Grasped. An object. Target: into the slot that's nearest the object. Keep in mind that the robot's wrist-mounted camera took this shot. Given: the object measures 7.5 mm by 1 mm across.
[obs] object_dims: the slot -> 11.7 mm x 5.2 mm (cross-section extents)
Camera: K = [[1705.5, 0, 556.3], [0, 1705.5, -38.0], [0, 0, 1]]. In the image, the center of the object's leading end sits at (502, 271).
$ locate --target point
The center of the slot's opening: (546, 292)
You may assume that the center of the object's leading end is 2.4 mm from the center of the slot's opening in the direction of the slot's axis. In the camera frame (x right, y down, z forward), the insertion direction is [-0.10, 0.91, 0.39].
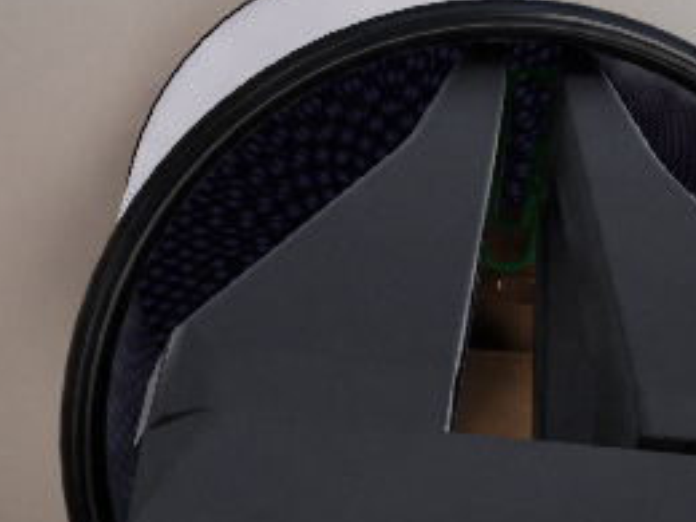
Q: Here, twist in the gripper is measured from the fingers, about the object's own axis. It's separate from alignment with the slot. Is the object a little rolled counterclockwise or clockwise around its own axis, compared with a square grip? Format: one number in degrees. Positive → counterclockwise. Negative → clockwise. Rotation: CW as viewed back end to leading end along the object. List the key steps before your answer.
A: Across its leading end, its midline runs from (477, 267) to (526, 275)
Square in the fingers, that would run from (477, 268) to (526, 273)
So it's rolled about 6° clockwise
Answer: -6
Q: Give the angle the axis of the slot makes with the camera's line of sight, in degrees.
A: 56
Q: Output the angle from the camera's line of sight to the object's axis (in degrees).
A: 56
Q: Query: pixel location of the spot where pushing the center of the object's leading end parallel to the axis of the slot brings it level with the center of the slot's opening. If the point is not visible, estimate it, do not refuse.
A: (500, 288)
